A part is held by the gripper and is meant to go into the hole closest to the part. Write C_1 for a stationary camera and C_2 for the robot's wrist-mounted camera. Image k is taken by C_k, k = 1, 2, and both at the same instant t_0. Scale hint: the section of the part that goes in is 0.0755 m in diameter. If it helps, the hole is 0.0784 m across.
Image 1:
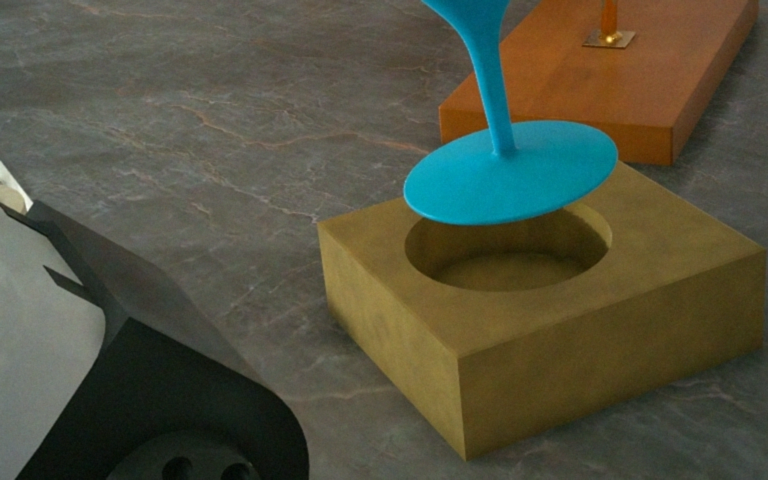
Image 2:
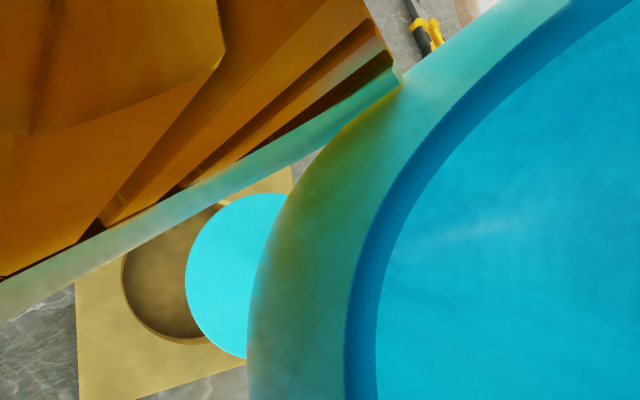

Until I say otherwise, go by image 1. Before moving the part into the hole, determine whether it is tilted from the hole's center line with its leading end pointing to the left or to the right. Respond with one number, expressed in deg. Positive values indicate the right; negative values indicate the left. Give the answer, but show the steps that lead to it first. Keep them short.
Leading end at [509, 172]
50 mm back along its center line: [482, 39]
If it were straight, that would be at [501, 36]
The difference has a component of 19.9 px to the left
At about 3.02 px/mm, that's 19.9 / 3.02 = 6.6 mm
Its tail end leans asin(6.6 / 50) = 8° that way, so its leading end points to the right
Final answer: 8
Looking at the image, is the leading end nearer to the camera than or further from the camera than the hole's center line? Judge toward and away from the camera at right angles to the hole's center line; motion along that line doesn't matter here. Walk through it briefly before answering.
Leading end at [509, 172], hole at [507, 238]
Gap along the axis ≈ 39.7 mm
Pushed straight in, it lands at [515, 270]
Its miss has a component of 32.2 px nearer to the camera
Scale that way ≈ 1.32 px/mm
Offset = 32.2 / 1.32 = 24.4 mm
Final answer: Nearer
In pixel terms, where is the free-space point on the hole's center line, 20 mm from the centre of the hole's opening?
[504, 191]
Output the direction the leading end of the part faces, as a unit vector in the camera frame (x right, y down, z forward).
[0.23, 0.86, 0.46]
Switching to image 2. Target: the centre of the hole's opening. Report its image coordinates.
[205, 266]
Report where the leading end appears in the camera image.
[272, 272]
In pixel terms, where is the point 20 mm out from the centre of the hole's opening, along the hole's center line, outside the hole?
[212, 263]
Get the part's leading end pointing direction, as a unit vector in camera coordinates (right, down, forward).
[-0.43, 0.12, 0.89]
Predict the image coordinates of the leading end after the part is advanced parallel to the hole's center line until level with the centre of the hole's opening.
[248, 276]
